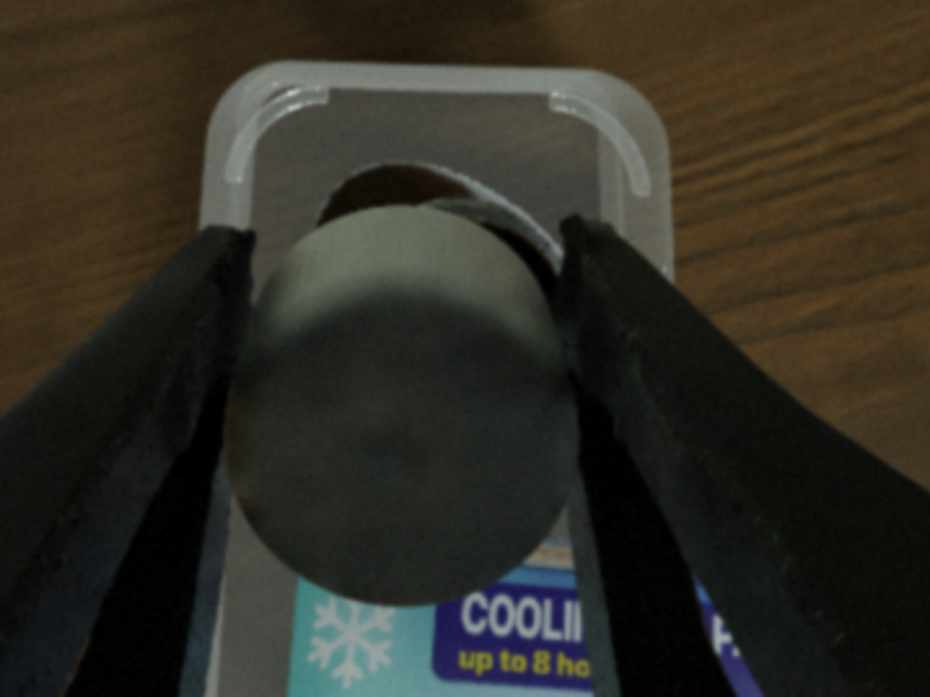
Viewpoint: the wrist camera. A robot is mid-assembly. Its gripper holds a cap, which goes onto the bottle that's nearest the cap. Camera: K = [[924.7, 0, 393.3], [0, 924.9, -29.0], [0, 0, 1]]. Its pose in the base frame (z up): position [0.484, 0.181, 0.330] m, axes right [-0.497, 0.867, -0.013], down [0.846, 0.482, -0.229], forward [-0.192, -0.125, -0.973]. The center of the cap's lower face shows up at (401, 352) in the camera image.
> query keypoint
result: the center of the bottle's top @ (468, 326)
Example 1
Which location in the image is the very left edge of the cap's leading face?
(248, 352)
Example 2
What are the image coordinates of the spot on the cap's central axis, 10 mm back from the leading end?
(401, 412)
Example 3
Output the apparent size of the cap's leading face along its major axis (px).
308
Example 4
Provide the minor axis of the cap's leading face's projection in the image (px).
289
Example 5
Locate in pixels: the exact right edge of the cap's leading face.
(556, 353)
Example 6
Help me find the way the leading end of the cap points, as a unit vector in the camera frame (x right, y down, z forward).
[0.02, -0.12, 0.99]
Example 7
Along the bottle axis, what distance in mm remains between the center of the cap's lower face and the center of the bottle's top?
Can't tell exactly from nearly end-on: probably 14 to 27 mm. A side view would help.
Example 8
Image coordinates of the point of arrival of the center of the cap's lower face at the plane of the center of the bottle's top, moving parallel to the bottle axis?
(402, 323)
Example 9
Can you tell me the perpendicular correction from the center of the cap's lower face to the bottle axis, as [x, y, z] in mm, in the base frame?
[-3.7, 7.0, 0.0]
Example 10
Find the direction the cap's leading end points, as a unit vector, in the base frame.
[-0.30, -0.17, -0.94]
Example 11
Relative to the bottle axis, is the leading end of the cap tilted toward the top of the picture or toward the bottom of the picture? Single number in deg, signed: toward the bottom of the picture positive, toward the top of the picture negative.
-20
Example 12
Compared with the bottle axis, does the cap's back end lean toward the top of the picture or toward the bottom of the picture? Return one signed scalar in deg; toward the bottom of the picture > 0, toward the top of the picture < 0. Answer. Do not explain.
+20
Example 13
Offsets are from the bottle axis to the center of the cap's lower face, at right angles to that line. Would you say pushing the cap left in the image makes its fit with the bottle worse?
Yes
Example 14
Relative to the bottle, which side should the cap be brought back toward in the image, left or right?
Right
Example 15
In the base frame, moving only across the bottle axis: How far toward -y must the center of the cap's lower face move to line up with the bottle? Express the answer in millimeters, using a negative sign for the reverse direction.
-7.0
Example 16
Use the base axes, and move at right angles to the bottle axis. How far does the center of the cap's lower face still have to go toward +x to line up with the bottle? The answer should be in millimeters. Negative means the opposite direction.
-3.7
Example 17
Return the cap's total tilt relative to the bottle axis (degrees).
20
